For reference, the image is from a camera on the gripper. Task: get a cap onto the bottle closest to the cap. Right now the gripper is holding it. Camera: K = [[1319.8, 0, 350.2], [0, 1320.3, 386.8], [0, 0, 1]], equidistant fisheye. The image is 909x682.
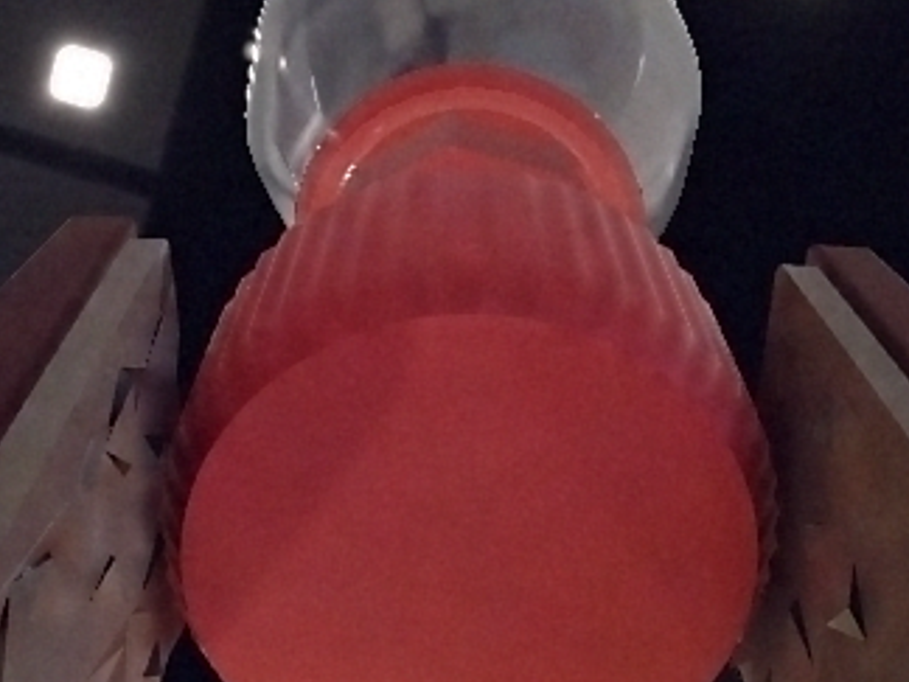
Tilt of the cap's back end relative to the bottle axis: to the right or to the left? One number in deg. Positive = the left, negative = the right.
-1
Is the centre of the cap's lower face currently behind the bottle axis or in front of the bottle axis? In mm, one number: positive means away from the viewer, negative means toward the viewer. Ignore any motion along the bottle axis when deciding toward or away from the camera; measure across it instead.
-3
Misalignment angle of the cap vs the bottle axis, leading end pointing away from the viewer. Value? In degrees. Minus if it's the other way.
-3
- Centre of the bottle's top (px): (468, 301)
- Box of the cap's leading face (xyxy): [202, 167, 730, 636]
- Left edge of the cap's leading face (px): (202, 417)
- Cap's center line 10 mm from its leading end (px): (468, 515)
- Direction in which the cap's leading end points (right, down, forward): [0.07, -0.44, 0.90]
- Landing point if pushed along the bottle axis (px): (471, 263)
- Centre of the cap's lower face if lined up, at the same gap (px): (463, 471)
